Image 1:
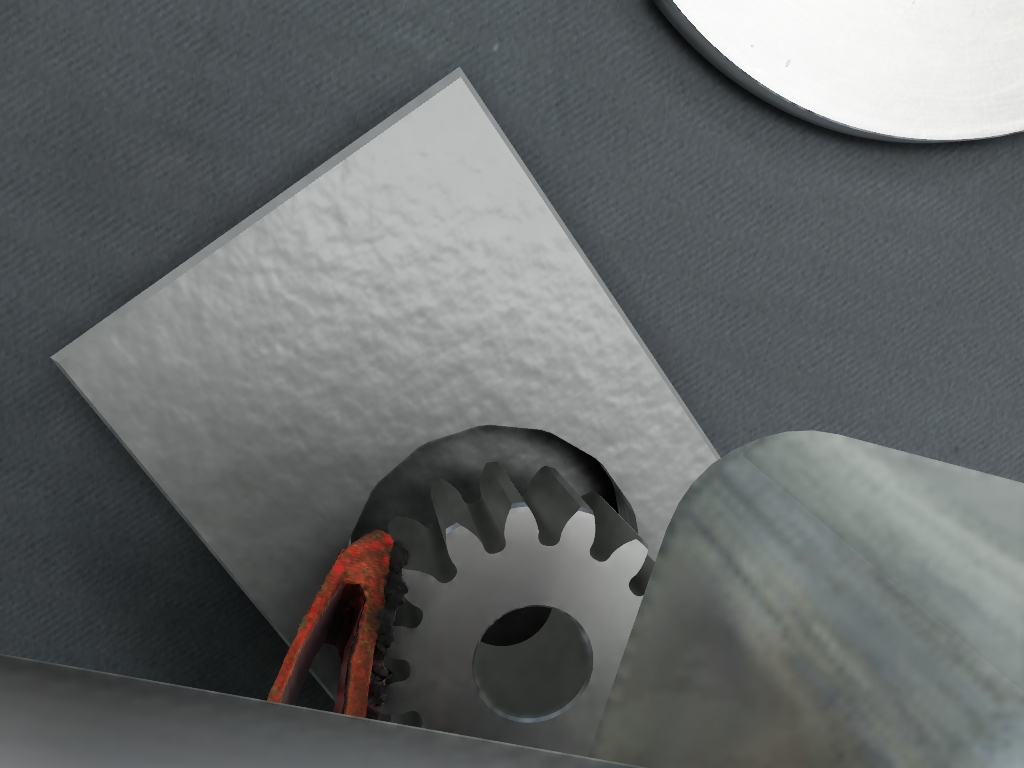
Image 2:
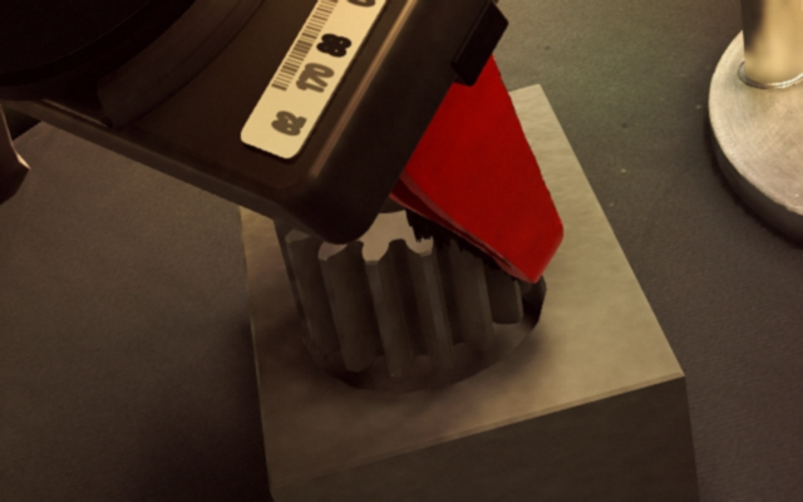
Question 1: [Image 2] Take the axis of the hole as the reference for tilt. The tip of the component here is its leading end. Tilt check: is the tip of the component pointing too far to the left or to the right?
left
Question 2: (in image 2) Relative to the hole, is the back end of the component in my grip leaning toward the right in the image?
Yes
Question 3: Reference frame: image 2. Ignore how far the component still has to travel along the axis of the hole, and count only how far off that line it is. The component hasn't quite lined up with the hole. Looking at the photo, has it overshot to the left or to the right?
It has overshot to the left.
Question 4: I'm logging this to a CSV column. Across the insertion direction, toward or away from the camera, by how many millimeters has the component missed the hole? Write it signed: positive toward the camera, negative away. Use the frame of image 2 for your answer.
2.8
